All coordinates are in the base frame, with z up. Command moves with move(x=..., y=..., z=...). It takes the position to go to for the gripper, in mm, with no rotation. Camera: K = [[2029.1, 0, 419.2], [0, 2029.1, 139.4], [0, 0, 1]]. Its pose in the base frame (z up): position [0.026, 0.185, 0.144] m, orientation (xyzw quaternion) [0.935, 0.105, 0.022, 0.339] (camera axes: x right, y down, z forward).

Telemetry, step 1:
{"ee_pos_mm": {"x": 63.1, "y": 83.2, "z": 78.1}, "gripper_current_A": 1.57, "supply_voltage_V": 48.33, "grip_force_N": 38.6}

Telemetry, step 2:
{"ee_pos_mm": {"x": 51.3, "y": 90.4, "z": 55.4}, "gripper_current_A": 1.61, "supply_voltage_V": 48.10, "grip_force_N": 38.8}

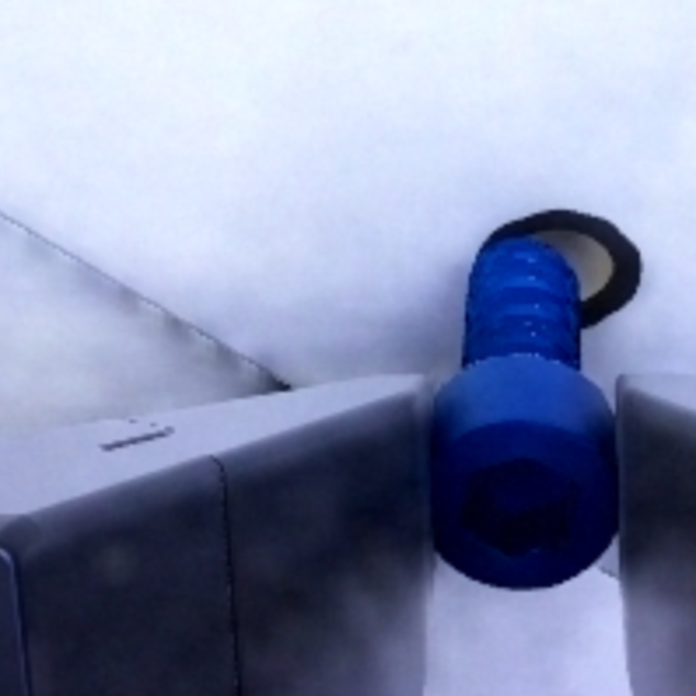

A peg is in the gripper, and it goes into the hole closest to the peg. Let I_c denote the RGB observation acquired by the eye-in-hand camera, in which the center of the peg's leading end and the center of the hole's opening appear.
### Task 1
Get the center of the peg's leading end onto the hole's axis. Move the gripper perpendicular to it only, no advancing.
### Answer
move(x=54.3, y=88.8, z=55.4)
